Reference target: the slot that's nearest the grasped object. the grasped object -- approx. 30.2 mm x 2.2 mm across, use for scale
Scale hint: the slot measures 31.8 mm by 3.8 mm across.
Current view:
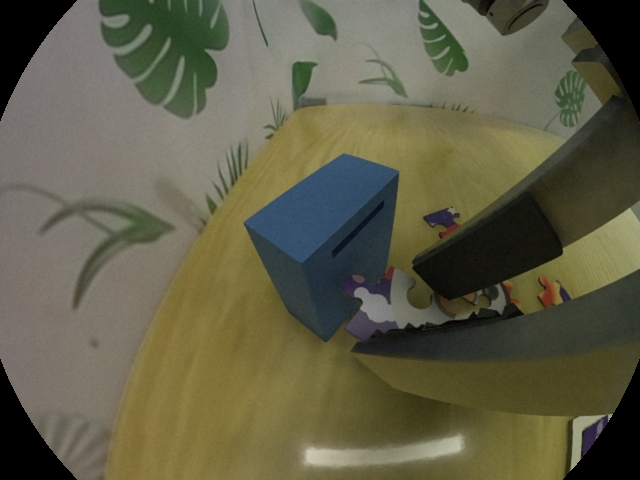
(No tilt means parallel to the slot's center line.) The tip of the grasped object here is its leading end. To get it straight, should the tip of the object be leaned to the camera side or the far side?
Lean it 4.8° to the far side.

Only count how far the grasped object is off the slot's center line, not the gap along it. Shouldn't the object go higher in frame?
Yes

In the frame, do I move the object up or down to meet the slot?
up
